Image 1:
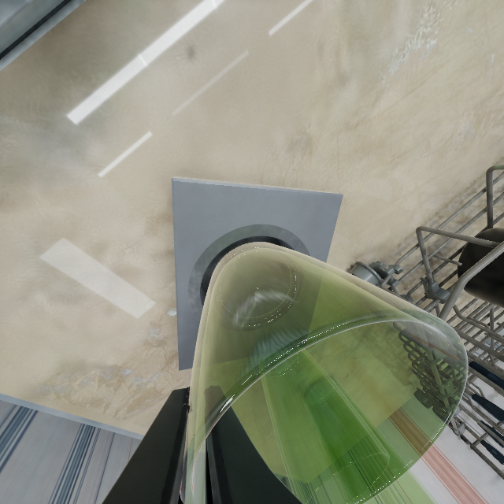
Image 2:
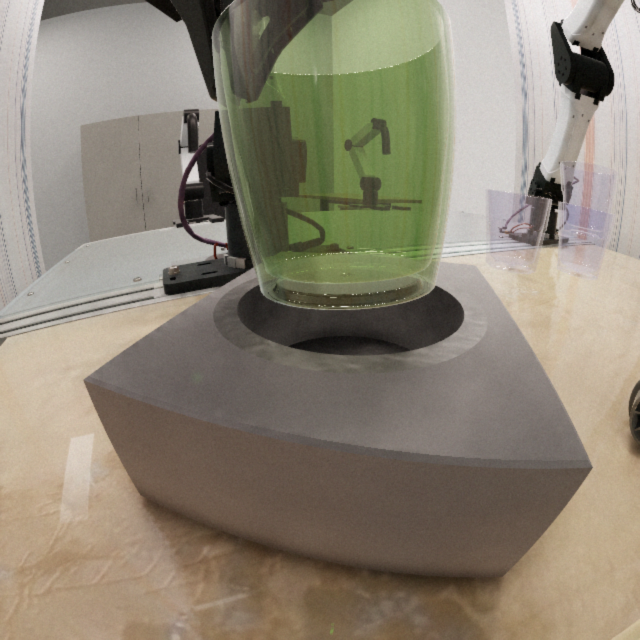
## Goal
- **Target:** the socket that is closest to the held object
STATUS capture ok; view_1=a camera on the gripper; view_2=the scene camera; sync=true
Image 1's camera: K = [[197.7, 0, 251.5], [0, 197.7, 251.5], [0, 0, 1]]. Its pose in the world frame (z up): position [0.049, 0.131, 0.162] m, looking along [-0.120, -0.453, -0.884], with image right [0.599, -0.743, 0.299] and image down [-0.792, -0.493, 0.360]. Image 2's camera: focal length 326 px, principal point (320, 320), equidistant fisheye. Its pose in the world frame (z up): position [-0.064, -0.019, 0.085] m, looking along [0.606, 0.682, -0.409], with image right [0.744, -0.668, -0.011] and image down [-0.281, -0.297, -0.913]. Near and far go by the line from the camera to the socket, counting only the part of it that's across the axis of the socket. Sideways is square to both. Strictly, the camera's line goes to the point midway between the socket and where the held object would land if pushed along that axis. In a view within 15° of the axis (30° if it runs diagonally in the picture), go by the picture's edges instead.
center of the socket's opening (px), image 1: (255, 287)
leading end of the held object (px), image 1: (255, 284)
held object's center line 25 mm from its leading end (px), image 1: (266, 304)
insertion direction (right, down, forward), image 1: [-0.30, -0.36, 0.88]
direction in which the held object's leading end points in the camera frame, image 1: [-0.25, -0.31, 0.92]
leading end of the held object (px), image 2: (347, 283)
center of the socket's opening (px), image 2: (351, 298)
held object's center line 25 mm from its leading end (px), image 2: (345, 213)
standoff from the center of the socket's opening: 4 mm
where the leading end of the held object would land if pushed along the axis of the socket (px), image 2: (347, 293)
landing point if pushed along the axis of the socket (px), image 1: (253, 281)
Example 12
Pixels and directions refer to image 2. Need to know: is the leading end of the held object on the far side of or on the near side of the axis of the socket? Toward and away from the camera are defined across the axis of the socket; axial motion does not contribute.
far side
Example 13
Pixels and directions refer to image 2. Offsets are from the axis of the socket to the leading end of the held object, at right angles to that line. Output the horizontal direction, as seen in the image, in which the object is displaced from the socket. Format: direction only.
left
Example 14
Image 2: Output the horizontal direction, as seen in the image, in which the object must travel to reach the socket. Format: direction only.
right
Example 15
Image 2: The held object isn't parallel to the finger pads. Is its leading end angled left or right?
left
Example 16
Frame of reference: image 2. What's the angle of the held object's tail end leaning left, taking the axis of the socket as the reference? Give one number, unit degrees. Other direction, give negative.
3
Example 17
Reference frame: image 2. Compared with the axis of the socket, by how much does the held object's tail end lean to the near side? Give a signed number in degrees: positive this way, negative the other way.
-3
